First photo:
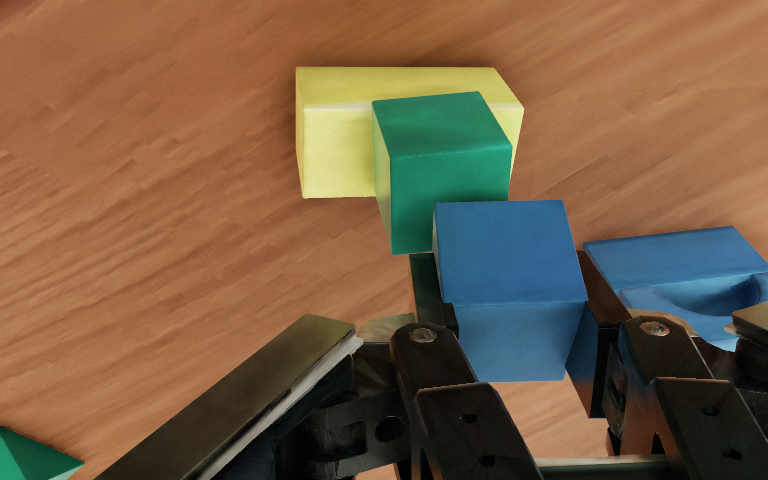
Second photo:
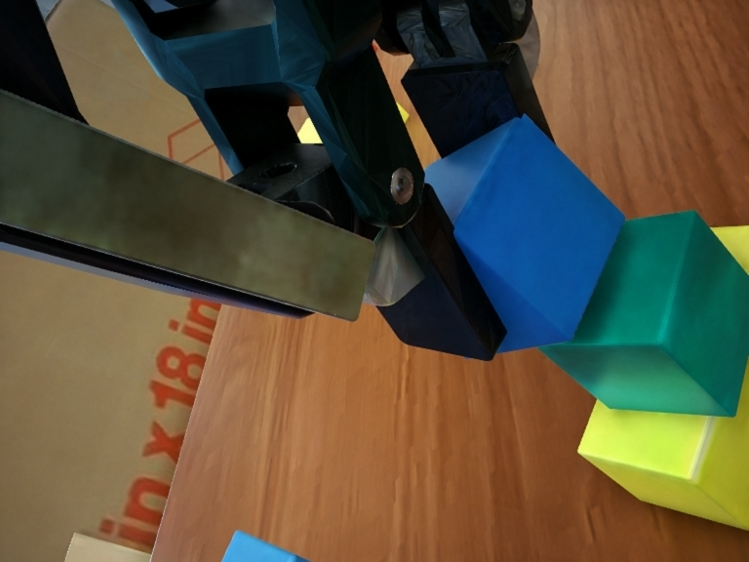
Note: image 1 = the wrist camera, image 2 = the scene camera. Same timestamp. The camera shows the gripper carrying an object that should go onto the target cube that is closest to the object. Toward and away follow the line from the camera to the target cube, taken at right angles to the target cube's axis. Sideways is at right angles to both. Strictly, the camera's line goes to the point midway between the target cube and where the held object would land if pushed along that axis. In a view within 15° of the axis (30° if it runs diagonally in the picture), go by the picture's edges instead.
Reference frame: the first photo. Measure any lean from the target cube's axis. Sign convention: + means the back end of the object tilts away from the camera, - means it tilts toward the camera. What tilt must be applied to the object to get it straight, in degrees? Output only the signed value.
-7

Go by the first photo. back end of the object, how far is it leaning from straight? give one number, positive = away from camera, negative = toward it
+7°

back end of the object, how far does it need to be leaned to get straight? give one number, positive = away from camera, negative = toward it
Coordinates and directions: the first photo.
-7°

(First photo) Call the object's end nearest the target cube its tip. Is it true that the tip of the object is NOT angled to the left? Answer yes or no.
yes

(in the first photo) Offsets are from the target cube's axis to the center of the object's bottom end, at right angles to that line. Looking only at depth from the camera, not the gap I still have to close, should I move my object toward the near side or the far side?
Toward the near side.

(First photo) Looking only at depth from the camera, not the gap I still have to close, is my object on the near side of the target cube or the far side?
It's on the far side.

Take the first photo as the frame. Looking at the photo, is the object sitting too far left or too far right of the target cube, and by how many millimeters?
Too far right, 5.1 mm

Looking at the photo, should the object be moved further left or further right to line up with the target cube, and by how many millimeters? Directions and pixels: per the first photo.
Further left, 5.1 mm

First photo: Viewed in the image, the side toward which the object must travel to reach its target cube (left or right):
Left
